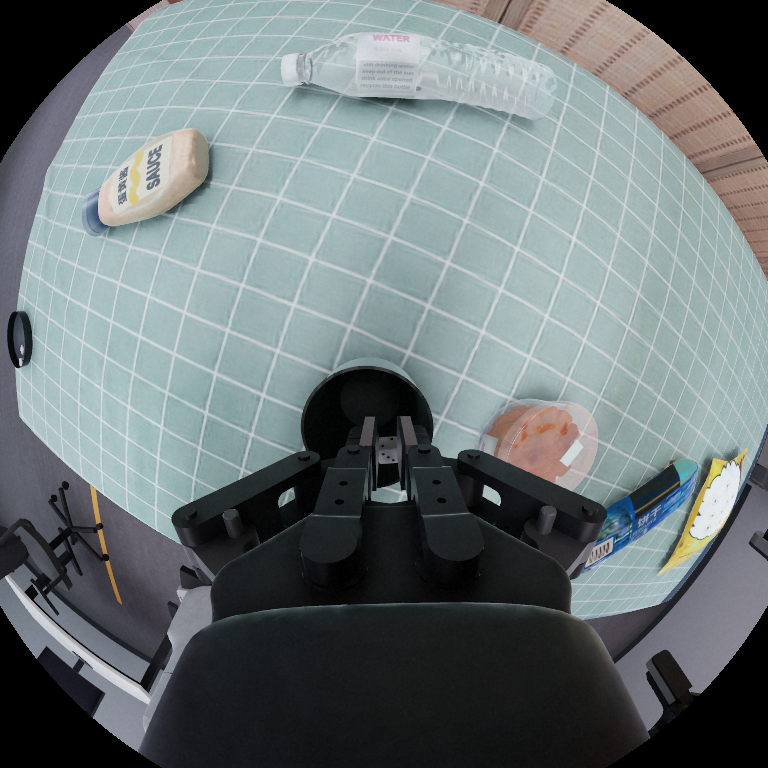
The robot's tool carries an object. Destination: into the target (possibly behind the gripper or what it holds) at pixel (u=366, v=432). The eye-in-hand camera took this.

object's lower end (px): (387, 443)
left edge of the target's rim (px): (303, 430)
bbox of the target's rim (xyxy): [304, 368, 430, 486]
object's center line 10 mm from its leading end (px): (388, 455)
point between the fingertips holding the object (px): (388, 439)
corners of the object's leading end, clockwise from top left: (376, 436), (397, 434), (398, 449), (378, 451)
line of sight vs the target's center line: 22.4 degrees
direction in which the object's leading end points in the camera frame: [-0.01, -0.51, 0.86]
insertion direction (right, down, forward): [-0.02, -0.23, 0.97]
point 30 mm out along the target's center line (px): (364, 456)
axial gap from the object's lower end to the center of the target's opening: 4.7 mm
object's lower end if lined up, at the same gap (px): (366, 435)
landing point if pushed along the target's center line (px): (387, 439)
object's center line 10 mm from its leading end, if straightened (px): (388, 451)

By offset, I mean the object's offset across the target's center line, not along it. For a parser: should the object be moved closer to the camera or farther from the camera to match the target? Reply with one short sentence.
It should be moved closer to the camera.

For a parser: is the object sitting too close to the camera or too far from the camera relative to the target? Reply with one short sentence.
It is too far from the camera.

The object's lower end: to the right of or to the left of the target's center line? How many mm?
right, 12.0 mm

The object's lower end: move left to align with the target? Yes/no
yes

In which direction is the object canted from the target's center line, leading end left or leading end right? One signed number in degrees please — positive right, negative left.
0.0

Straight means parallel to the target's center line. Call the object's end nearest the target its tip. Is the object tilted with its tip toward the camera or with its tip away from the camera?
It's tilted 17.2° with its tip toward the camera.

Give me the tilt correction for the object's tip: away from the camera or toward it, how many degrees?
Away from the camera, 17.2°

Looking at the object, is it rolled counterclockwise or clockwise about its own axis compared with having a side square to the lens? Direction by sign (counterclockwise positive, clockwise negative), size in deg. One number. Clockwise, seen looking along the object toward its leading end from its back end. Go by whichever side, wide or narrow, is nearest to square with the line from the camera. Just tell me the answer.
3.2
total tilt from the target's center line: 17.2 degrees
